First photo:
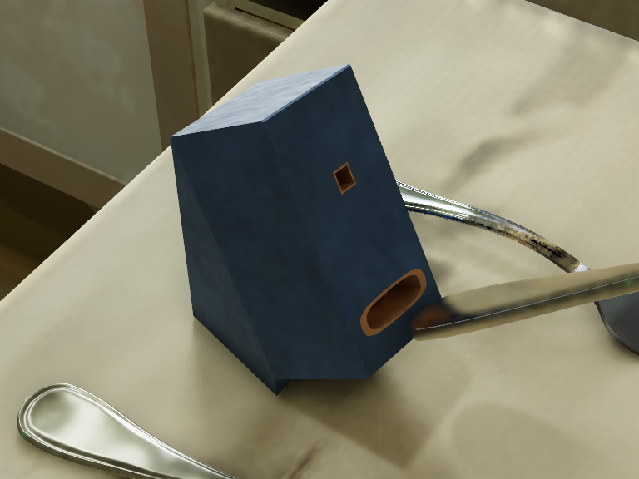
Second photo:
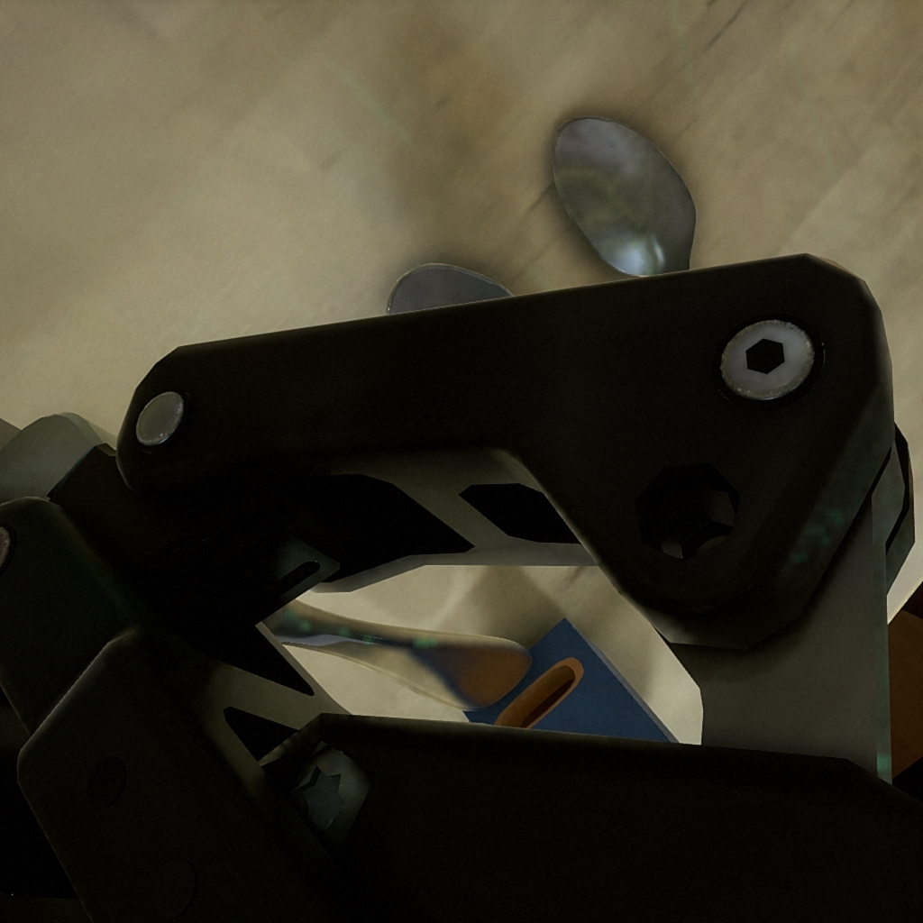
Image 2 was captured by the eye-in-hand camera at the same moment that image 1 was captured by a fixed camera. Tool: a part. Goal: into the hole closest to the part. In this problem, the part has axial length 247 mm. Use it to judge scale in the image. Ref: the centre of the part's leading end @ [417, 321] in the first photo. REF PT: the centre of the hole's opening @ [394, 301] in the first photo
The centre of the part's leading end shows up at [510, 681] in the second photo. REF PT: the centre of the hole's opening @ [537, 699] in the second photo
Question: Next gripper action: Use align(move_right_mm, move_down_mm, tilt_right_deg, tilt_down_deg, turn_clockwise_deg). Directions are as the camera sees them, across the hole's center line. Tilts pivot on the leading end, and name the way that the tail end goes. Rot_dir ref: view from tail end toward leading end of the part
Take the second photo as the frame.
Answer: align(6.8, 5.0, 2, -8, 0)
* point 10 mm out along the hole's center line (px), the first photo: [420, 300]
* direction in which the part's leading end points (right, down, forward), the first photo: [-0.73, 0.20, 0.66]
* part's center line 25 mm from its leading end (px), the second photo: [473, 672]
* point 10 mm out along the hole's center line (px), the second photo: [525, 691]
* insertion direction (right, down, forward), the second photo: [0.40, 0.42, 0.81]
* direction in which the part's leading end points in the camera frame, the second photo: [0.42, 0.29, 0.86]
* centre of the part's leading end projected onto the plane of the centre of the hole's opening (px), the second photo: [514, 684]
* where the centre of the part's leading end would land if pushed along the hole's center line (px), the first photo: [409, 322]
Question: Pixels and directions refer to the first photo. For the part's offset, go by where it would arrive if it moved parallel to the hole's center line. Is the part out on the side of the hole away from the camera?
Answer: Yes
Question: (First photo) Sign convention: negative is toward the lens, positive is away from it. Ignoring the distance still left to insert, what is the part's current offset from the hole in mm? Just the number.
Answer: 6.0
